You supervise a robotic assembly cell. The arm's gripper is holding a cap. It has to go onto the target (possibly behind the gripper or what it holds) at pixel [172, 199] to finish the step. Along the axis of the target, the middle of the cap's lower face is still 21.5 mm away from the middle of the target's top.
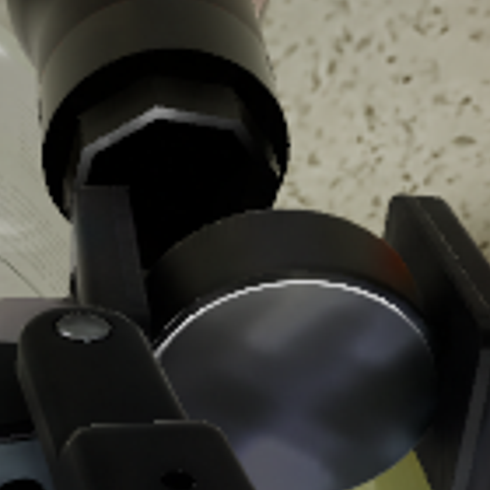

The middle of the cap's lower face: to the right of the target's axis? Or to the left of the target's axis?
right
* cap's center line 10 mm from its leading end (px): [285, 381]
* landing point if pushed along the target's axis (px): [245, 218]
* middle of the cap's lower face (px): [271, 324]
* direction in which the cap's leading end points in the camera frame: [0.06, -0.53, 0.85]
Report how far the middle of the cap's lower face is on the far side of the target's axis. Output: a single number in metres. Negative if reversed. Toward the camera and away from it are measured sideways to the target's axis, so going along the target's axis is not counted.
0.005
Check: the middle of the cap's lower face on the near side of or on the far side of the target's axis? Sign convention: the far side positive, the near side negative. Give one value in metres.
0.005
